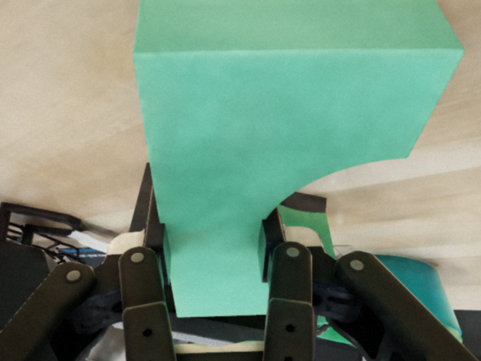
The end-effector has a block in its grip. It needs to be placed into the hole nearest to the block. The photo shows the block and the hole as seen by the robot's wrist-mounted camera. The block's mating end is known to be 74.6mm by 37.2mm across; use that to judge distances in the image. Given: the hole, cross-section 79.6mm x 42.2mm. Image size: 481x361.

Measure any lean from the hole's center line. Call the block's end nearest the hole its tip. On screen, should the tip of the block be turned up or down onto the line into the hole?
up
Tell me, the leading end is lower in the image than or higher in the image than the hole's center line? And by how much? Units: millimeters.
2.8 mm lower
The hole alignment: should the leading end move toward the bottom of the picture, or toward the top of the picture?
Up
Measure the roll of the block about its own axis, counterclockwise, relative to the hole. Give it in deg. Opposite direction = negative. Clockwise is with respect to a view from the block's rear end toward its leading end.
11
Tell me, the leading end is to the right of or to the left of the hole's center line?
Right
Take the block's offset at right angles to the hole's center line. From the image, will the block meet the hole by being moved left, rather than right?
Yes
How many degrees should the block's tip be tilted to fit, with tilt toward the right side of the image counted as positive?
-5°
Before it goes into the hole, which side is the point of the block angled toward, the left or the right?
It's angled toward the right.
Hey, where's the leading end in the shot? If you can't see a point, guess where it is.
[248, 282]
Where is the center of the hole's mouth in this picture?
[216, 281]
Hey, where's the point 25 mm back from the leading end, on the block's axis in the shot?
[251, 258]
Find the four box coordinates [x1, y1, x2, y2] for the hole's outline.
[137, 233, 289, 333]
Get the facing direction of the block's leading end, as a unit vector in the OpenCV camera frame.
[-0.01, 0.59, 0.81]
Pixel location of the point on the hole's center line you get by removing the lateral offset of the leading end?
[219, 276]
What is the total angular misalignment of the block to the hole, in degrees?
15
